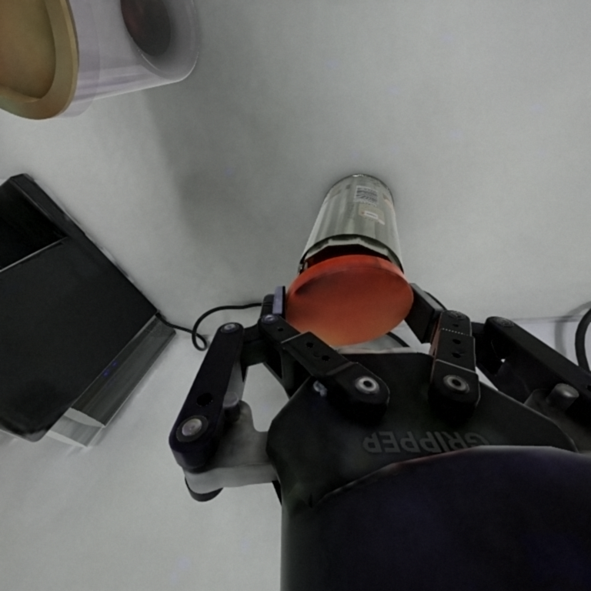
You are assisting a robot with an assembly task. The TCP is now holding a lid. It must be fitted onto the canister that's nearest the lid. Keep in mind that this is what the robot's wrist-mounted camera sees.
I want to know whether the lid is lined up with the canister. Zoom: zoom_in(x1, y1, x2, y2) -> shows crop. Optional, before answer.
zoom_in(250, 200, 450, 400)
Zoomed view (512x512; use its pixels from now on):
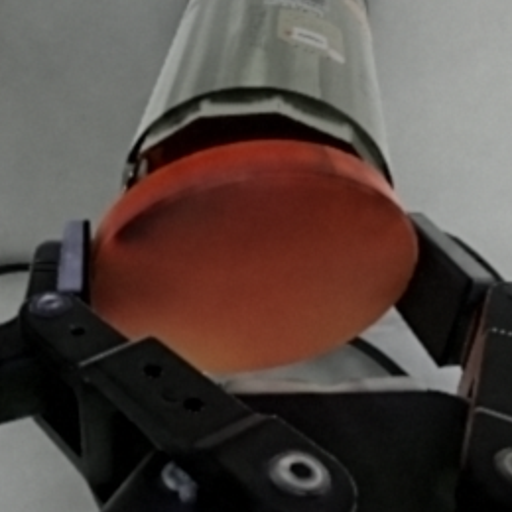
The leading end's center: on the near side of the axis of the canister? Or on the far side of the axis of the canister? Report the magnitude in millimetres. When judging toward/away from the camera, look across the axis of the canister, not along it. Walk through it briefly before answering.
Leading end at (241, 260), canister at (247, 227)
Gap along the axis ≈ 13.6 mm
Pushed straight on, it lands at (246, 225)
Its miss has a component of 1.5 px to the near side
Scale that way ≈ 2.92 px/mm
Offset = 1.5 / 2.92 = 0.5 mm
Answer: 0.5 mm to the near side
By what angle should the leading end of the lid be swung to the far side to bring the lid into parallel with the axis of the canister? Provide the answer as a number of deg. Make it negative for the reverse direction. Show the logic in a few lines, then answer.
If it were straight, the lid would be seen about 43° from end-on
It's seen about 51° from end-on
Its rear end leans 51 - 43 = 8° to the far side, so its leading end points to the near side
Answer: +8
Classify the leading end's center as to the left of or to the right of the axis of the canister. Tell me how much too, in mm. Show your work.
Leading end at (241, 260), canister at (247, 227)
Gap along the axis ≈ 13.6 mm
Pushed straight on, it lands at (246, 225)
Its miss has a component of 1.2 px left
Scale that way ≈ 3.86 px/mm
Offset = 1.2 / 3.86 = 0.3 mm
Answer: 0.3 mm left
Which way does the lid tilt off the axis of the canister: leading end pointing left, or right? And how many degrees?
15° left
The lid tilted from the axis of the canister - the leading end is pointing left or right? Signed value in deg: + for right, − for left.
-15
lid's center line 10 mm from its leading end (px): (248, 292)
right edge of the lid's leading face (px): (396, 248)
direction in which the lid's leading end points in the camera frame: [-0.03, -0.75, 0.66]
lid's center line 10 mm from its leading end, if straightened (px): (238, 288)
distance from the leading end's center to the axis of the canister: 0.6 mm
